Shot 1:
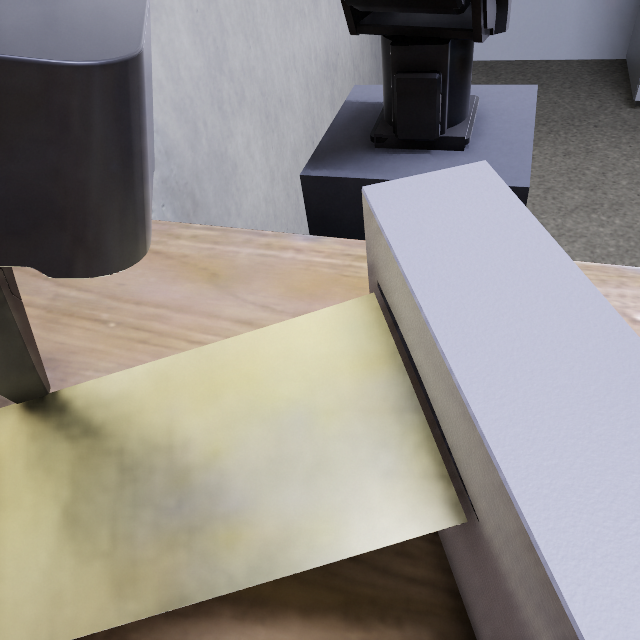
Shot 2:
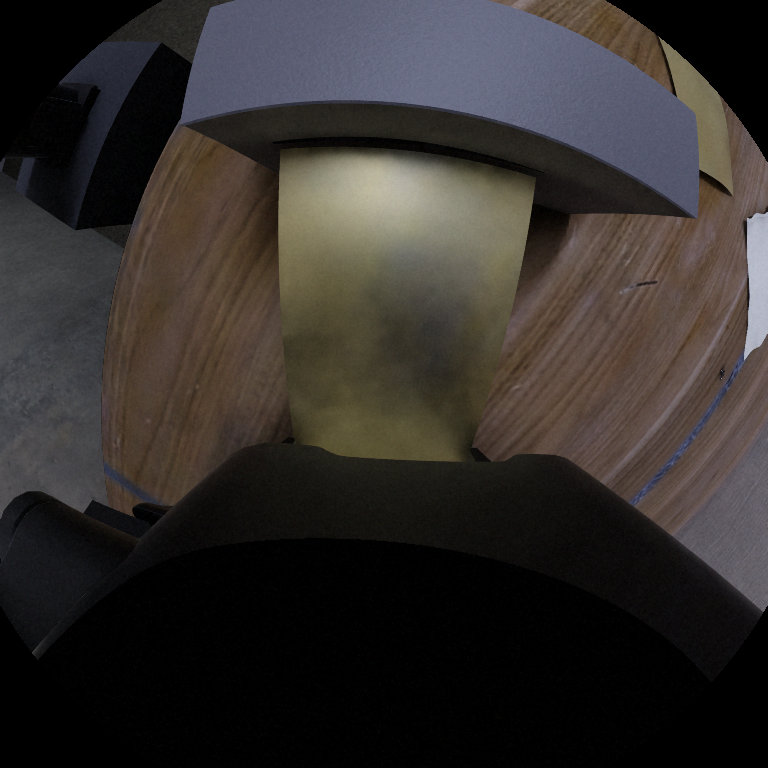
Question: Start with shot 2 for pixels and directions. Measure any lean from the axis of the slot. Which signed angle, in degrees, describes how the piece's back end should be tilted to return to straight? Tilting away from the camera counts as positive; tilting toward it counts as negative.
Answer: -5.8°

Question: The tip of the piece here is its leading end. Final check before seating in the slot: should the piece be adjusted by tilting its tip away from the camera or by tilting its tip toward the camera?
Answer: It should be adjusted by tilting its tip 5.8° away from the camera.

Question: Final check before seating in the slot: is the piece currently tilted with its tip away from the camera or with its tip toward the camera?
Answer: It is tilted with its tip 5.8° toward the camera.

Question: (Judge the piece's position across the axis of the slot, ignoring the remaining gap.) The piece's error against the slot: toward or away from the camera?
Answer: Away

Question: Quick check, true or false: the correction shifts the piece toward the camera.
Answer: True
